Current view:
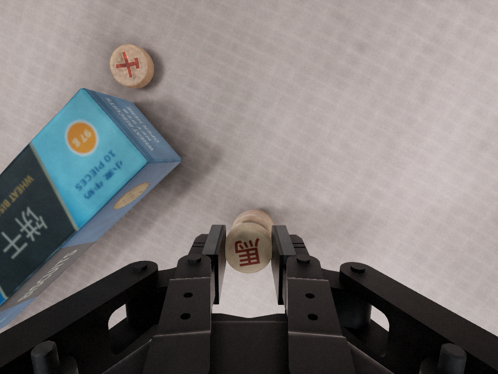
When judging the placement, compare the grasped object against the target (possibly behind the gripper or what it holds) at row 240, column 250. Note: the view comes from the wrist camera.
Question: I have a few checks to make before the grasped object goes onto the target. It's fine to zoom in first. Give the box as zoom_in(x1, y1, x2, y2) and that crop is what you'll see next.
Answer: zoom_in(190, 200, 290, 300)
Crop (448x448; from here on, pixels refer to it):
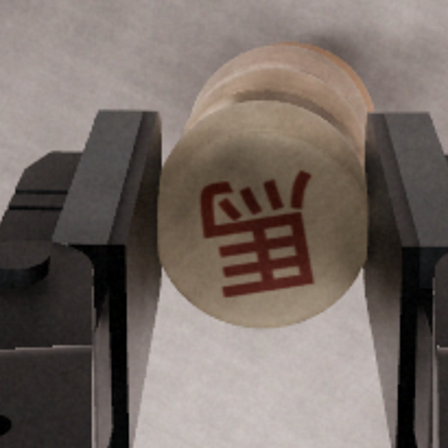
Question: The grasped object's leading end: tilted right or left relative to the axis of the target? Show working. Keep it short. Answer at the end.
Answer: Leading end at (263, 194)
10 mm back along its center line: (262, 231)
If it were straight, that would be at (253, 226)
The difference has a component of 10.2 px right
At about 8.98 px/mm, that's 10.2 / 8.98 = 1.1 mm
Its rear end leans asin(1.1 / 10) = 6° that way, so its leading end points left
Answer: Left
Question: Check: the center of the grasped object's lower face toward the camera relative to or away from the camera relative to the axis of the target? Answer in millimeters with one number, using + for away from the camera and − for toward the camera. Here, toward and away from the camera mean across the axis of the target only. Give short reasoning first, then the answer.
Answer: Leading end at (263, 194), target at (269, 180)
Gap along the axis ≈ 11.0 mm
Pushed straight on, it lands at (272, 163)
Its miss has a component of 17.5 px toward the camera
Scale that way ≈ 7.49 px/mm
Offset = 17.5 / 7.49 = 2.3 mm
Answer: -2.3
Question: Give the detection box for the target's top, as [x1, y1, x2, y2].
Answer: [175, 88, 365, 270]
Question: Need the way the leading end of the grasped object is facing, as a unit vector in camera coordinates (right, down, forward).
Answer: [0.00, -0.24, 0.97]
